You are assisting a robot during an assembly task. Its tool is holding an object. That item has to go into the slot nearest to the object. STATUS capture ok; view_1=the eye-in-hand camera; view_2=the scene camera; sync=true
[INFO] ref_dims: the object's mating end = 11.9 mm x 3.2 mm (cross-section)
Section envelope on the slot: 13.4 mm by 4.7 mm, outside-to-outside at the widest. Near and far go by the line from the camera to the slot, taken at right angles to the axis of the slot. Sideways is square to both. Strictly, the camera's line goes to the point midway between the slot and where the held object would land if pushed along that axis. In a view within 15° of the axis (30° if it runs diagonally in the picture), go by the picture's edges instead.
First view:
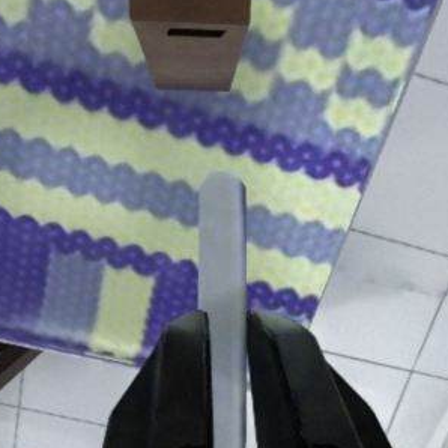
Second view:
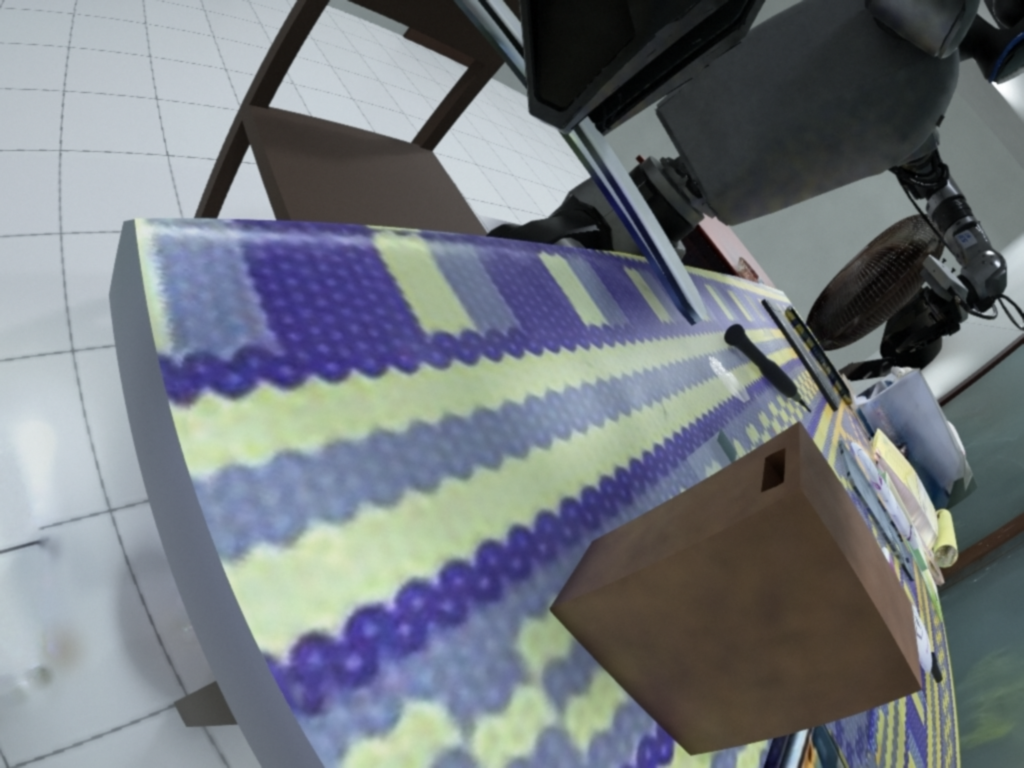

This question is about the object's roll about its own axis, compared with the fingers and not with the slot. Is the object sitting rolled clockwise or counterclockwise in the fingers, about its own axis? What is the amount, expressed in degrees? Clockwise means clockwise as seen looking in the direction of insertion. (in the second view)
3 degrees counterclockwise
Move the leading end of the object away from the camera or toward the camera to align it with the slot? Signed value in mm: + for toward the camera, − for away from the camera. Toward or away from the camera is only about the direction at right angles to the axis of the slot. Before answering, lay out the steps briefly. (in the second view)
The second view: leading end at (699,319), slot at (773,469)
The first view: leading end at (222,171), slot at (195,33)
Let g be the gap along the axis, d the offset away from the second view's camera, and s the offset to the right in the second view
s ≈ 4.9 mm
In the second view it looks 23.8 mm out along the axis: 0.92 g + 0.38 d - 0.01 s = 23.8
In the first view it looks 6.2 mm across the axis (right is positive): -0.96 d - 0.29 s = 6.2
Solving: g = 29.2 mm, d = -7.9 mm
Answer: -7.9
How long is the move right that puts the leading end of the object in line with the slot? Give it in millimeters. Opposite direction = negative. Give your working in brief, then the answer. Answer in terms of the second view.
Leading end at (699,319), slot at (773,469)
Gap along the axis ≈ 29.1 mm
Pushed straight in, it lands at (808,466)
Its miss has a component of 29.7 px right
Scale that way ≈ 6.01 px/mm
Offset = 29.7 / 6.01 = 4.9 mm
Answer: -4.9
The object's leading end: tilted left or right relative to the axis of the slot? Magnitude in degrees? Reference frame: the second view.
9 degrees left
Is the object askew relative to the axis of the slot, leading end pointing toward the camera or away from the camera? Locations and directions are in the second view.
away
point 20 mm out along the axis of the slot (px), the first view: (195,132)
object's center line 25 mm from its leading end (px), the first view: (222,280)
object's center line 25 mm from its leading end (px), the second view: (610,175)
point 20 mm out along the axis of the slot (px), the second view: (706,378)
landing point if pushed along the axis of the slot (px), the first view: (225,21)
